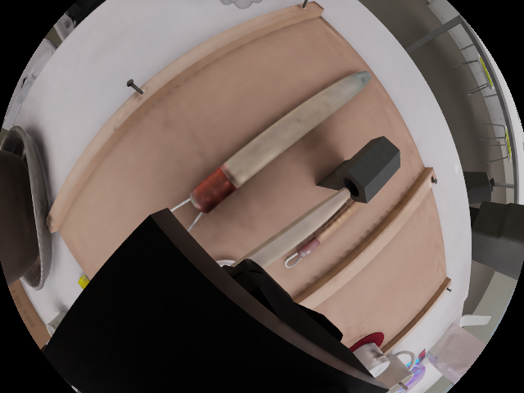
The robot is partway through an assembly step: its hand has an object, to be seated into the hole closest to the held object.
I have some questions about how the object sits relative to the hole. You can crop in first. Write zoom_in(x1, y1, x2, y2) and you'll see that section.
zoom_in(290, 150, 390, 250)
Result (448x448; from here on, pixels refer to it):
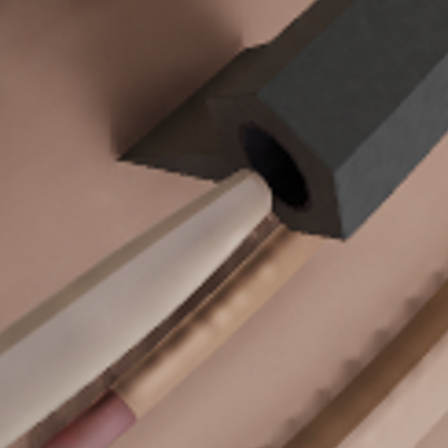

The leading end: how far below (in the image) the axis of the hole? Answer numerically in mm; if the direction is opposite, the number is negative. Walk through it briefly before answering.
Leading end at [262, 184], hole at [275, 168]
Gap along the axis ≈ 3.0 mm
Pushed straight in, it lands at [276, 171]
Its miss has a component of 2.5 px down in the image
Scale that way ≈ 6.93 px/mm
Offset = 2.5 / 6.93 = 0.4 mm
Answer: 0.4

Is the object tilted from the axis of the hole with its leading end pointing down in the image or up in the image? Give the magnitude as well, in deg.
3 degrees down

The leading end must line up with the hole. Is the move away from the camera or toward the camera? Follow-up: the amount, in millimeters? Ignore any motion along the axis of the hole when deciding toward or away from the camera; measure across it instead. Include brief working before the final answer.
Leading end at [262, 184], hole at [275, 168]
Gap along the axis ≈ 3.0 mm
Pushed straight in, it lands at [276, 171]
Its miss has a component of 1.4 px away from the camera
Scale that way ≈ 2.79 px/mm
Offset = 1.4 / 2.79 = 0.5 mm
Answer: 0.5 mm toward
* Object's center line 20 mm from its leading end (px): [156, 272]
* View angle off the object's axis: 73 degrees
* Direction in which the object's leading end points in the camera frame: [0.79, -0.61, -0.09]
